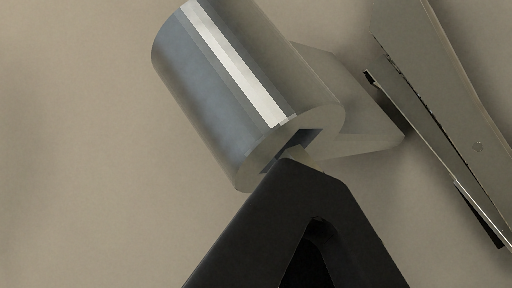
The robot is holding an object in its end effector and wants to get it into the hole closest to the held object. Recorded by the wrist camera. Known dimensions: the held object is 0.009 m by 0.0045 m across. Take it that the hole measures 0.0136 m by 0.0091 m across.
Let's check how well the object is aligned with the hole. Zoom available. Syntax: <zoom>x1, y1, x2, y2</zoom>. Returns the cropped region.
<zoom>180, 90, 340, 250</zoom>
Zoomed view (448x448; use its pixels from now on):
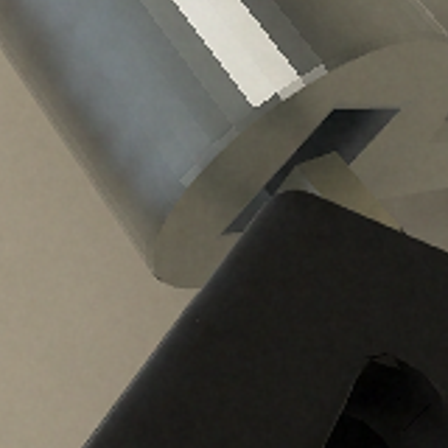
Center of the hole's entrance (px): (311, 171)
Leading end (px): (285, 198)
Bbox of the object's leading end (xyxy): [235, 151, 335, 245]
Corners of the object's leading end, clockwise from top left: (295, 165), (335, 151), (274, 229), (235, 245)
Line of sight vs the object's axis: 74°
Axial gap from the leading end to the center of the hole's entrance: 0.2 cm
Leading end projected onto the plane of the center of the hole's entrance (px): (271, 180)

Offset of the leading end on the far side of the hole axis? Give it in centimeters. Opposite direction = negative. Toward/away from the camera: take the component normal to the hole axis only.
-0.3

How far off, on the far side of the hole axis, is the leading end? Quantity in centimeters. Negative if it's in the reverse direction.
-0.3

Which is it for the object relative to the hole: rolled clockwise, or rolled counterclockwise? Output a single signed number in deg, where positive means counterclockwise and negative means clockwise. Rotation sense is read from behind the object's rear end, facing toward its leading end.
11

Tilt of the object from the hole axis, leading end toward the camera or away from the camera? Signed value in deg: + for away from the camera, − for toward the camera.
-4

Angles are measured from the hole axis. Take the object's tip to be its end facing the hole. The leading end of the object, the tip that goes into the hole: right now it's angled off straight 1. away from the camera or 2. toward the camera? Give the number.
2
